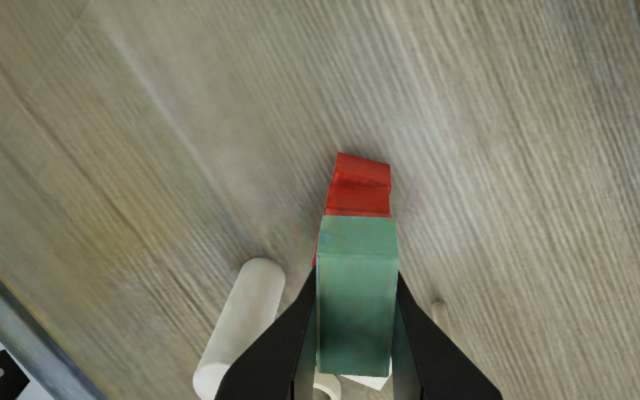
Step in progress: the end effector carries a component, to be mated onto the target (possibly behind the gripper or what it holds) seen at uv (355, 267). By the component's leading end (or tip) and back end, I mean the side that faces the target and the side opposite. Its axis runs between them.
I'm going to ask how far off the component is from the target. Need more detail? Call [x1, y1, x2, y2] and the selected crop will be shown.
[230, 110, 490, 370]
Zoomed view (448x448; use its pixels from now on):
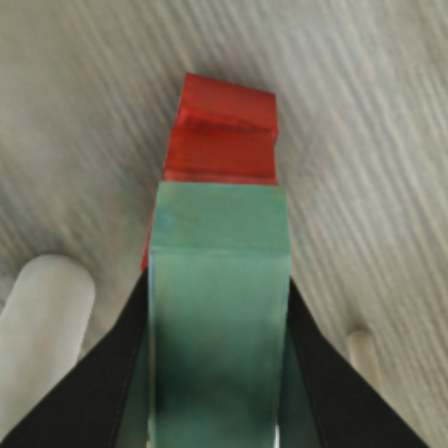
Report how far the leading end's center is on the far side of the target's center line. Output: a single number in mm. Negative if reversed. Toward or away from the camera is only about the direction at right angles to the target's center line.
-6
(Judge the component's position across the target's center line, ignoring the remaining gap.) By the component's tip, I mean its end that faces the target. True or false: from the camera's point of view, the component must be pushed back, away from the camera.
True
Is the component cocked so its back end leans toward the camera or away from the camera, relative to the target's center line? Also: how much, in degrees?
Away, 3°
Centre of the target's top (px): (215, 270)
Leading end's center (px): (218, 286)
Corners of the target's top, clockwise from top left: (161, 169), (278, 174), (264, 362), (159, 355)
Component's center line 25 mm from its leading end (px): (215, 353)
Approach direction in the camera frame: [0.10, -0.42, 0.90]
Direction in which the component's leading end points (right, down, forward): [0.09, -0.47, 0.88]
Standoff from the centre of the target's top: 16 mm
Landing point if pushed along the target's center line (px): (219, 252)
